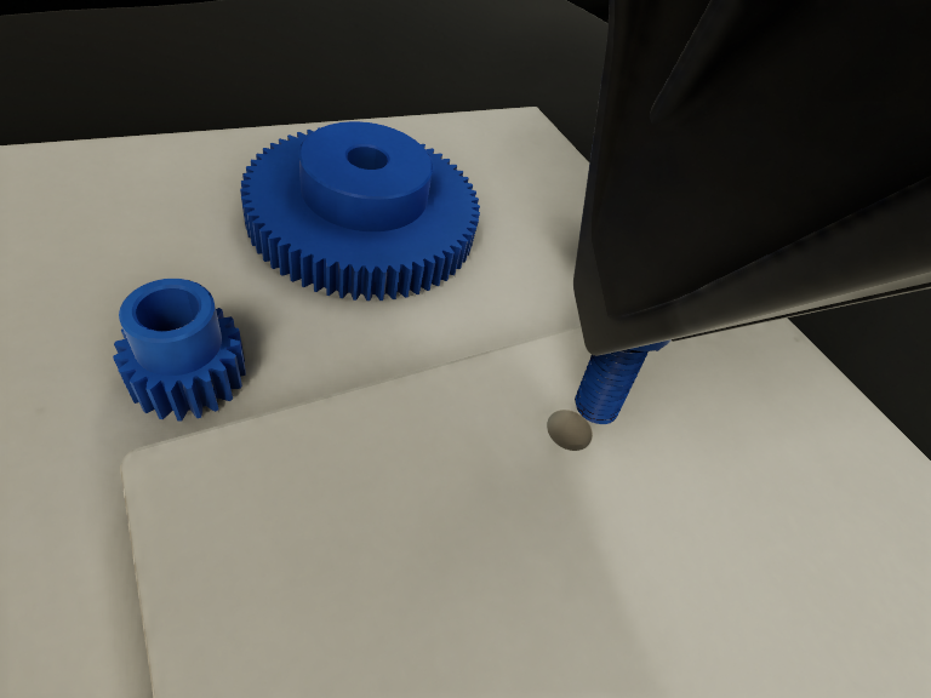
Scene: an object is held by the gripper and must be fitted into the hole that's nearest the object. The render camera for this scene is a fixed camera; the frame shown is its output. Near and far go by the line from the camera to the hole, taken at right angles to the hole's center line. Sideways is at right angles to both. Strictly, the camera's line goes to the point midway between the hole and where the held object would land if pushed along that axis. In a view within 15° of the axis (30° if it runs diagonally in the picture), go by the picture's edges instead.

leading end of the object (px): (596, 406)
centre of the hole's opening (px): (569, 429)
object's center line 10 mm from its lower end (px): (611, 369)
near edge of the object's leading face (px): (586, 420)
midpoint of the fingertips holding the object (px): (619, 309)
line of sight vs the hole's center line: 37°
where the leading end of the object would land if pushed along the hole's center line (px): (580, 430)
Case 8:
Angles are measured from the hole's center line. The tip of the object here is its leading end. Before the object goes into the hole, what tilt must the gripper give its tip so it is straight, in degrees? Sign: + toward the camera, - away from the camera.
-4°
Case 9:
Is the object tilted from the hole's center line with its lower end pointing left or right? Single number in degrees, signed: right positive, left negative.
7
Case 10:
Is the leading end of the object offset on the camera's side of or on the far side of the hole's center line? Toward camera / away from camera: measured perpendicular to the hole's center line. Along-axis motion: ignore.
far side
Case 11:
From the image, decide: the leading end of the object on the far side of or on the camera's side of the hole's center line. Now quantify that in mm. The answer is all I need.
1 mm to the far side
